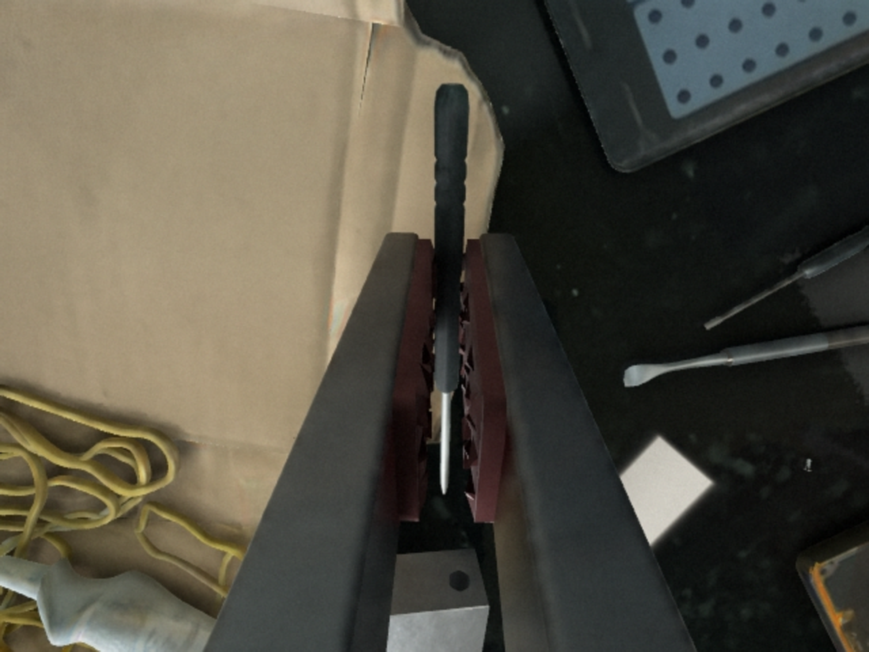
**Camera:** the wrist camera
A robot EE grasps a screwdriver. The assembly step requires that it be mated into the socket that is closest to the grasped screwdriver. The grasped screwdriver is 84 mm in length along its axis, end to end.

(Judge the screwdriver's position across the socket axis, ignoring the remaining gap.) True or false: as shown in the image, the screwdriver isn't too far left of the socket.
False
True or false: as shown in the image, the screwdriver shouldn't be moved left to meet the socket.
True
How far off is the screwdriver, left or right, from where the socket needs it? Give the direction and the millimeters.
6 mm left
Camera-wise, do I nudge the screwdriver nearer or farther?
nearer
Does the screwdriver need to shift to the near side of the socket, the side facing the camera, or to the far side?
near
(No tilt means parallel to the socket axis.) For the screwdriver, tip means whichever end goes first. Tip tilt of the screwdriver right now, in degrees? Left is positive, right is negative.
-2°
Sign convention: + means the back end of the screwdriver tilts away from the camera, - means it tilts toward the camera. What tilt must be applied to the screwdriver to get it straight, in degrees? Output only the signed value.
+9
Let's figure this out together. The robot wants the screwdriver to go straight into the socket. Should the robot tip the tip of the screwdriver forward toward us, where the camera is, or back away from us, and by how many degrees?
Forward toward us, 9 degrees.
